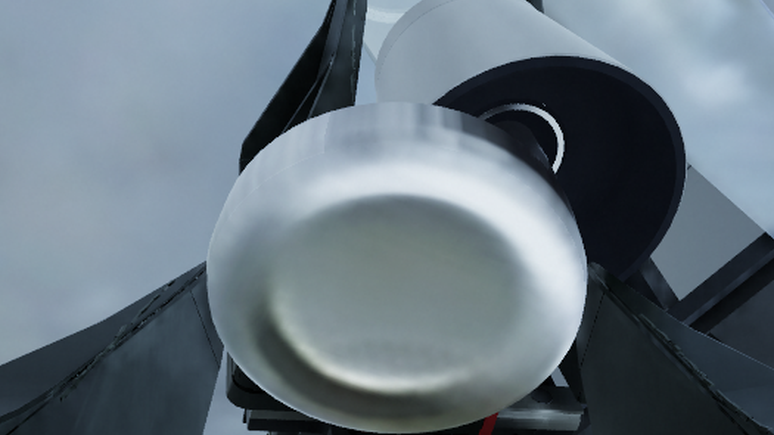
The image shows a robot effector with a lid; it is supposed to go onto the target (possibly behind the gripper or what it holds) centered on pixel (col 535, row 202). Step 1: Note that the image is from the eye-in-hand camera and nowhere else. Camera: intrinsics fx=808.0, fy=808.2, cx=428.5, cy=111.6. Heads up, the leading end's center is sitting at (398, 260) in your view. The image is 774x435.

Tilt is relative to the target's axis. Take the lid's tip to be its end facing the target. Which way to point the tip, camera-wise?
Toward the camera.
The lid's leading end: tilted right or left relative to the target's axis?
right
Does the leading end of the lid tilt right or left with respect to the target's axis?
right
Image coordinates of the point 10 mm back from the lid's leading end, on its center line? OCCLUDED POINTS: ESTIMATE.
(397, 298)
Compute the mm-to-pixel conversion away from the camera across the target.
4.1
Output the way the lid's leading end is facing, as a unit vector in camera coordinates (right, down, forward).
[0.00, -0.48, 0.88]
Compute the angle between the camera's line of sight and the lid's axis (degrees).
38.9°
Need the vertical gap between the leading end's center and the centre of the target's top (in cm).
0.7 cm
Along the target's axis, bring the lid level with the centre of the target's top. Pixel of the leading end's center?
(393, 237)
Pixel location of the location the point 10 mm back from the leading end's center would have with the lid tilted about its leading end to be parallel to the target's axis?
(407, 297)
